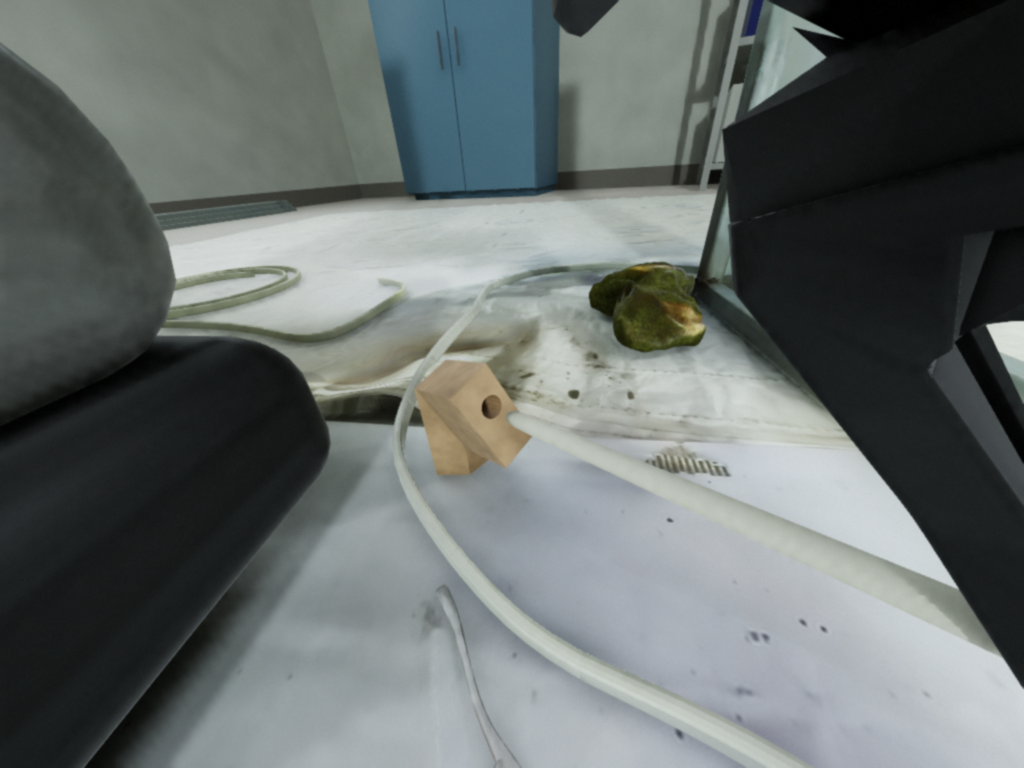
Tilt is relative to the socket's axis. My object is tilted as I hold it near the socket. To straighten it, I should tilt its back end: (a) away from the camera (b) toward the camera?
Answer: b
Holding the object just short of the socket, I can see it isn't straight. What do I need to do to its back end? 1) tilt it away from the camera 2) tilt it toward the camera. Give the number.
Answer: 2
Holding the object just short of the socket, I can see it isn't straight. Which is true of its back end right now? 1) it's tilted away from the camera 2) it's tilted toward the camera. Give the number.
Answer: 1
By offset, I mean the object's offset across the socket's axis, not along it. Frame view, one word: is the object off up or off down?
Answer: down
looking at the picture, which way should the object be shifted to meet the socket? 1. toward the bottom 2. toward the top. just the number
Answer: 2
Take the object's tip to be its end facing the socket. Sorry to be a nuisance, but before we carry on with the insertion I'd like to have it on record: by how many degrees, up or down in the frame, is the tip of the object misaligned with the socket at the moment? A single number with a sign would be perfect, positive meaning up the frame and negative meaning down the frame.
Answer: +4.7°
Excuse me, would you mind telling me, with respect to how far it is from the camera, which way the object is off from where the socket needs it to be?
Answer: Too far from the camera
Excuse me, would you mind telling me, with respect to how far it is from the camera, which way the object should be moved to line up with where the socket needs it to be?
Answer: Nearer the camera
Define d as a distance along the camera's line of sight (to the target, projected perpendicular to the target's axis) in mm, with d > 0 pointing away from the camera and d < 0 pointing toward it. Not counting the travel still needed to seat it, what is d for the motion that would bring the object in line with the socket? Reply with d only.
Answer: -9.7
